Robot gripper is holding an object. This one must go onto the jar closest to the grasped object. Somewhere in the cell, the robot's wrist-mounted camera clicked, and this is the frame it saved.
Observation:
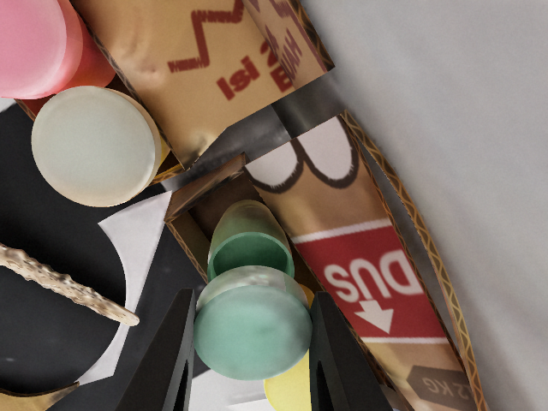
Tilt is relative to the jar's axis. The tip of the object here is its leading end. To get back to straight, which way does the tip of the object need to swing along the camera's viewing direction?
Away from the camera

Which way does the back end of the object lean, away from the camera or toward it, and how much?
Away from the camera, 8 degrees.

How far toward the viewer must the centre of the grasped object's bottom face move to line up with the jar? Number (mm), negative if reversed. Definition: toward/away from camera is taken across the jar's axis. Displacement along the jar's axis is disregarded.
8.0

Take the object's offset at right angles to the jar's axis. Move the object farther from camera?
No

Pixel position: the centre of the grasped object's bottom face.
[252, 313]

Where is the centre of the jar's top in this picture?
[251, 273]

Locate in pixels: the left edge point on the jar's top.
[207, 277]

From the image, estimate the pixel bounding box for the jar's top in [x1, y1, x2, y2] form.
[207, 231, 294, 312]

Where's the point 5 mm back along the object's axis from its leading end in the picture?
[253, 325]

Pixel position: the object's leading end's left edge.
[196, 317]

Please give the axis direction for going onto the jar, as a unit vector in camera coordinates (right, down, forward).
[-0.09, -0.24, 0.97]

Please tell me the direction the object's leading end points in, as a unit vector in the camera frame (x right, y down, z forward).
[-0.07, -0.37, 0.93]

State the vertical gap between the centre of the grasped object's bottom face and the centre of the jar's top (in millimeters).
8.4

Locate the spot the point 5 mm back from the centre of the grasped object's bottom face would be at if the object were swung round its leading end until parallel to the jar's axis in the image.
[253, 323]

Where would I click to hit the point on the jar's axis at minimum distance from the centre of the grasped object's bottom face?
[252, 286]

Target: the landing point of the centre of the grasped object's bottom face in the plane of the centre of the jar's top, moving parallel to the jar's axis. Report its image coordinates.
[251, 298]
